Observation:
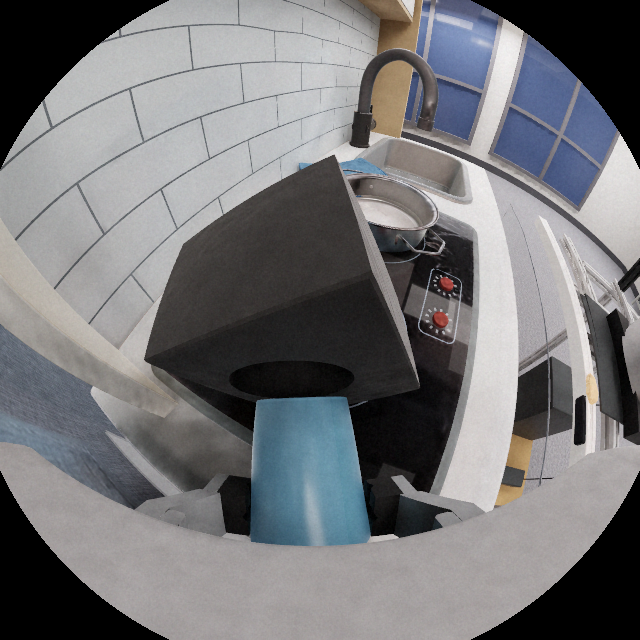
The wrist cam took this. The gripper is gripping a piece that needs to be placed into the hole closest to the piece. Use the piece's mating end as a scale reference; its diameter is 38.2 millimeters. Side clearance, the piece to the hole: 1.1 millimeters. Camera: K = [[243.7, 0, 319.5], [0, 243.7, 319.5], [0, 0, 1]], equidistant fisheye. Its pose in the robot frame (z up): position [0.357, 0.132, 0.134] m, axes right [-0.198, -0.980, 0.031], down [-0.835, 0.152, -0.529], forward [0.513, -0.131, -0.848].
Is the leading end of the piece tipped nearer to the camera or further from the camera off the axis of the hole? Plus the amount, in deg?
nearer, 10 deg
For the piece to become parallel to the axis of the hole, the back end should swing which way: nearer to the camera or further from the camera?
nearer
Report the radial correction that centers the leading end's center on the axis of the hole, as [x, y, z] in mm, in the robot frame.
[0.4, 2.7, 8.9]
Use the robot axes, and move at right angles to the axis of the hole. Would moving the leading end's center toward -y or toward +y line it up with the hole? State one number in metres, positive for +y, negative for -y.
0.0027
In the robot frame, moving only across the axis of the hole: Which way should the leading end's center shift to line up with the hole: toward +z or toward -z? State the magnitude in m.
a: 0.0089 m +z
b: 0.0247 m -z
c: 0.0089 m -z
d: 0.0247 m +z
a
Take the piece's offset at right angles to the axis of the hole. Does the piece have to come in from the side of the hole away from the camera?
Yes
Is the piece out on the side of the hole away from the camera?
Yes
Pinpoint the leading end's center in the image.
[301, 400]
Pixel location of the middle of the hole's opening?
[291, 384]
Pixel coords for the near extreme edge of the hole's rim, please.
[289, 360]
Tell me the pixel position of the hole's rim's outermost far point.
[293, 398]
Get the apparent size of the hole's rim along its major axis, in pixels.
125 px
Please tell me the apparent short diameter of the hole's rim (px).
38 px
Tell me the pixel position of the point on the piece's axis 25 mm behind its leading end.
[305, 469]
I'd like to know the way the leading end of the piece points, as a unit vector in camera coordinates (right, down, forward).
[-0.06, -0.93, 0.37]
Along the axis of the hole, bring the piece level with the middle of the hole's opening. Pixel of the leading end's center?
[301, 391]
